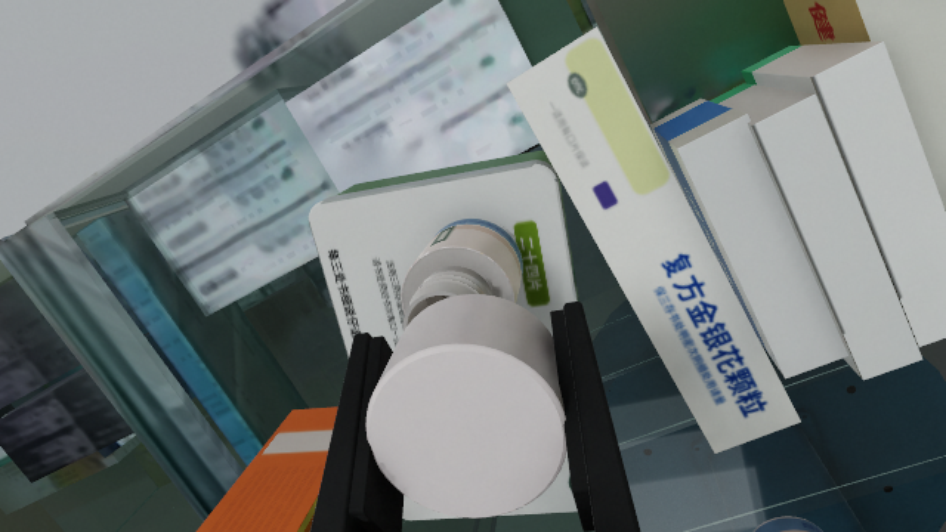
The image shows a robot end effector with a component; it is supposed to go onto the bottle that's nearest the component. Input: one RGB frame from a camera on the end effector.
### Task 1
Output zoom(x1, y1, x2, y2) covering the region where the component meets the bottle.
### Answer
zoom(340, 172, 700, 532)
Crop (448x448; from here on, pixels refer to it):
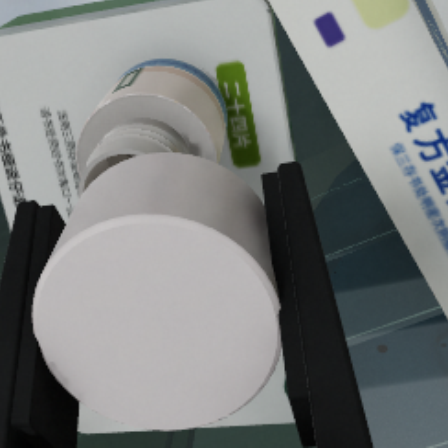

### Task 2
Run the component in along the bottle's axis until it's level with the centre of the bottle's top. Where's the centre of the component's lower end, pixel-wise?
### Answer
[195, 166]

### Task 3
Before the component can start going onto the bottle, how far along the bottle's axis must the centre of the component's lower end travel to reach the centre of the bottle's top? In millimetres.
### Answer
40.9 mm

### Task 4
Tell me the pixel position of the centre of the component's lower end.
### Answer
[171, 249]

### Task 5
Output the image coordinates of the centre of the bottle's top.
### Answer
[128, 197]

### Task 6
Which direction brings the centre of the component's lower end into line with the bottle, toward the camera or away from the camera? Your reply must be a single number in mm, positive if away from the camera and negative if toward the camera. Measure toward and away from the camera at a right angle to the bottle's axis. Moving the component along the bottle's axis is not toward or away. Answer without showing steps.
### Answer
14.6

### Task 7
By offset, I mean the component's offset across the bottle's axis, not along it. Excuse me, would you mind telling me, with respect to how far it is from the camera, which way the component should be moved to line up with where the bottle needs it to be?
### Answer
Farther from the camera

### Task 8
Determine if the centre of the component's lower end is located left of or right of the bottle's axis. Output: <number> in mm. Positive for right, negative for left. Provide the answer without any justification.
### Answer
12.8
